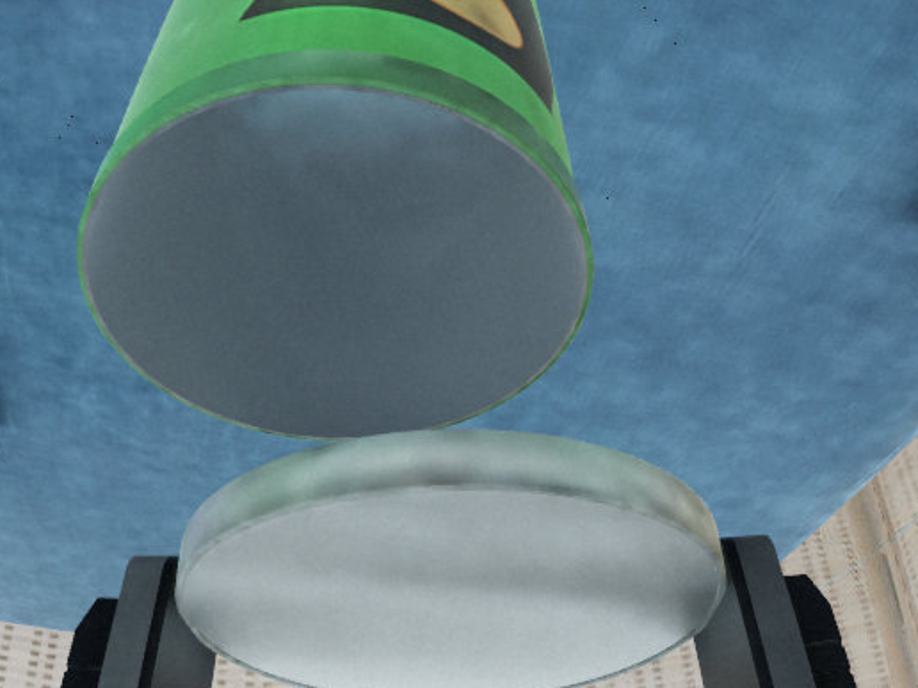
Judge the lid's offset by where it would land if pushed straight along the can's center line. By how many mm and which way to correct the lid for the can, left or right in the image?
15.5 mm left
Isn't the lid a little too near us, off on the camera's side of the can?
No
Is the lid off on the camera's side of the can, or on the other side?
the other side
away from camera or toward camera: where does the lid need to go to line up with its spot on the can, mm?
toward camera, 21.2 mm
